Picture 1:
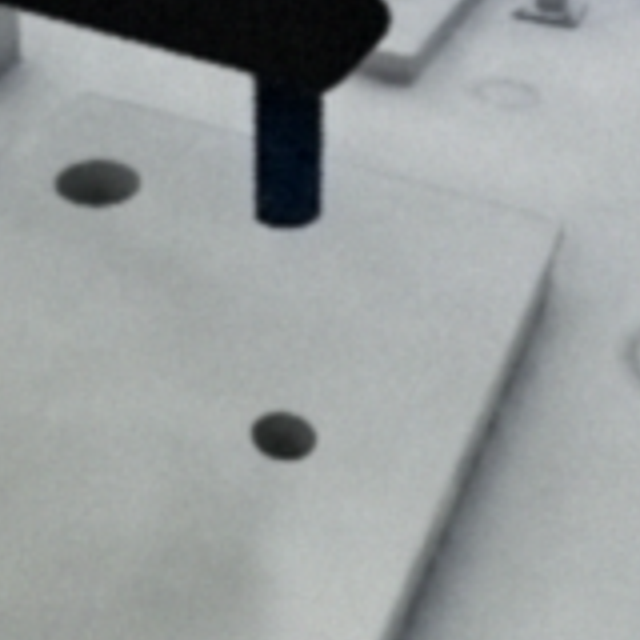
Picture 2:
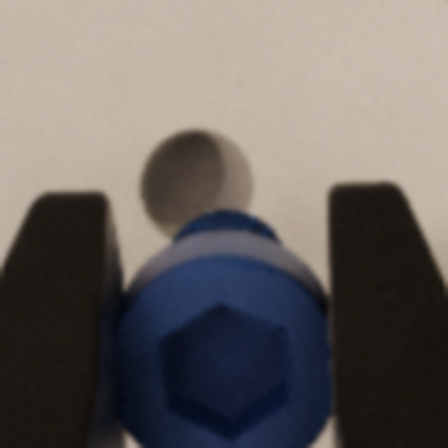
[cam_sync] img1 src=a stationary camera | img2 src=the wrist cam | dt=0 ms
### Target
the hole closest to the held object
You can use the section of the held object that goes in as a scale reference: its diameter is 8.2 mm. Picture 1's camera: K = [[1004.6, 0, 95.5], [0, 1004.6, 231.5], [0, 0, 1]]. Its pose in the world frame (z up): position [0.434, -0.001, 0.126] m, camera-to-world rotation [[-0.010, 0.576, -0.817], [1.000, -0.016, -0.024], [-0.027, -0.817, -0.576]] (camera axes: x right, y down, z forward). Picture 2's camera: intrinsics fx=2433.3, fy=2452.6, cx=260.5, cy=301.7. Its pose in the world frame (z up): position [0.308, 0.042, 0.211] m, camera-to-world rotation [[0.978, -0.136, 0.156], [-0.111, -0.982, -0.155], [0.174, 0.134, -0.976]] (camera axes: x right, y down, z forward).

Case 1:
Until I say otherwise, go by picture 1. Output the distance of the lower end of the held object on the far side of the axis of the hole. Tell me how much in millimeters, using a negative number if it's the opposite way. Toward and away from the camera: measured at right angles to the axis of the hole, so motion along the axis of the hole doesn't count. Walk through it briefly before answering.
Leading end at [287, 215], hole at [284, 435]
Gap along the axis ≈ 35.3 mm
Pushed straight in, it lands at [267, 417]
Its miss has a component of 15.8 px farther from the camera
Scale that way ≈ 5.06 px/mm
Offset = 15.8 / 5.06 = 3.1 mm
=> 3.1
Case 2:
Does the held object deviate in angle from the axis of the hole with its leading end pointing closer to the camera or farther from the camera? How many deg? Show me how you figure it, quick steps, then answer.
If it were straight, the held object would be seen about 56° from end-on
It's seen about 65° from end-on
Its rear end leans 65 - 56 = 9° farther from the camera, so its leading end points closer to the camera
=> Closer, 9 deg
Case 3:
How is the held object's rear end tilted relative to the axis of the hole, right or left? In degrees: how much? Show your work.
Leading end at [287, 215]
10 mm back along its center line: [288, 139]
If it were straight, that would be at [294, 145]
The difference has a component of 7.6 px left
At about 8.52 px/mm, that's 7.6 / 8.52 = 0.9 mm
Its rear end leans asin(0.9 / 10) = 5° that way, so its leading end points right
=> Left, 5 deg
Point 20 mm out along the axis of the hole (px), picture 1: [296, 327]
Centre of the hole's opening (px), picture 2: [197, 187]
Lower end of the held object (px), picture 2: [226, 270]
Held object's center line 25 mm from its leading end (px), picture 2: [225, 359]
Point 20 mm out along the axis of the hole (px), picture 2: [238, 211]
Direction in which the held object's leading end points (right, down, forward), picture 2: [-0.01, -0.21, 0.98]
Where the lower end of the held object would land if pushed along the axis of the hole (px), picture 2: [155, 216]
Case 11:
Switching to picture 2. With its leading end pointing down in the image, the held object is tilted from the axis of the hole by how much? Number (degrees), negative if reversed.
-4
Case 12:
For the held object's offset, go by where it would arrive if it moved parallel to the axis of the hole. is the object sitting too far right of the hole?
no
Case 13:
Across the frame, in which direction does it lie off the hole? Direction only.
left
